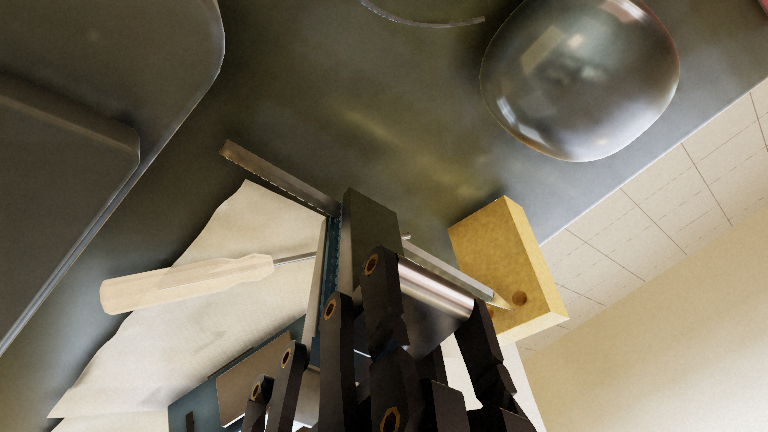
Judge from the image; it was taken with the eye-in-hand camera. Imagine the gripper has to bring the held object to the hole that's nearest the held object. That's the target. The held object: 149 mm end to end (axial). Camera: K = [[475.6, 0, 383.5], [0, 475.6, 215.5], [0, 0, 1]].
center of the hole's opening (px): (519, 298)
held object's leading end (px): (514, 310)
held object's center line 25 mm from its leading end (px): (474, 288)
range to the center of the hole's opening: 24.4 cm
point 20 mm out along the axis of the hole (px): (499, 290)
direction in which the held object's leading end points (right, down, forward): [0.82, 0.47, 0.33]
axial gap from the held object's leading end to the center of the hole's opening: 5 mm
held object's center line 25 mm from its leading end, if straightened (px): (487, 301)
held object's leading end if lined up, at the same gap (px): (515, 296)
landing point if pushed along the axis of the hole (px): (518, 311)

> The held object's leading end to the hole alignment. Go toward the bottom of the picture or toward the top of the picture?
up

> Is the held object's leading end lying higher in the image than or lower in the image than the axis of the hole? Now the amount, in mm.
lower, 6 mm

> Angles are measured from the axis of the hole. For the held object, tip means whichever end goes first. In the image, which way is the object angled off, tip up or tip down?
Tip down

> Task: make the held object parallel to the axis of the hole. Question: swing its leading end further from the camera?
yes

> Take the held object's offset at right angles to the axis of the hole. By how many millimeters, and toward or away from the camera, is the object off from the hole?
2 mm toward the camera.

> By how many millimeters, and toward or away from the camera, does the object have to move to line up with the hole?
2 mm away from the camera.
